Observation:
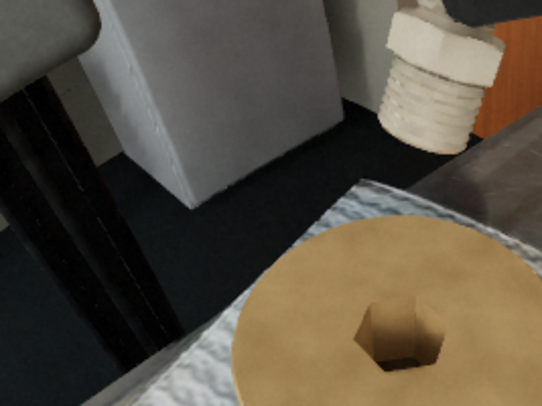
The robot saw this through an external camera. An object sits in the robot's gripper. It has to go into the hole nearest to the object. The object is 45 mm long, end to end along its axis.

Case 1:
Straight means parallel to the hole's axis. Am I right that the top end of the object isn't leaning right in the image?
No
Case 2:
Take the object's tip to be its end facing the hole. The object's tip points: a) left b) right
a
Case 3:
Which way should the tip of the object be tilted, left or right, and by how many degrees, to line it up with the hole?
Right, 19 degrees
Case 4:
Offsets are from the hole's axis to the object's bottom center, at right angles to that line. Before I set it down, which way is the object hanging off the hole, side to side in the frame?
Right
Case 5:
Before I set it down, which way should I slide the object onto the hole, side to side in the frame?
Left
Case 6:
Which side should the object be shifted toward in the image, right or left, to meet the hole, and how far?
Left, 3.5 mm
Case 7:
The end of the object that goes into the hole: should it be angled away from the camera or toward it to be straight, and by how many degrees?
Away from the camera, 12°
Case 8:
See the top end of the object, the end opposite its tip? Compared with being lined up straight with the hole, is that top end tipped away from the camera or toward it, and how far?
Away from the camera, 12 degrees.
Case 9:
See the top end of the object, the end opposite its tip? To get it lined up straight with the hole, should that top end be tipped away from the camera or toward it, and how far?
Toward the camera, 12 degrees.
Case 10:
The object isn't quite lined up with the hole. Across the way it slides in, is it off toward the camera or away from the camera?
away
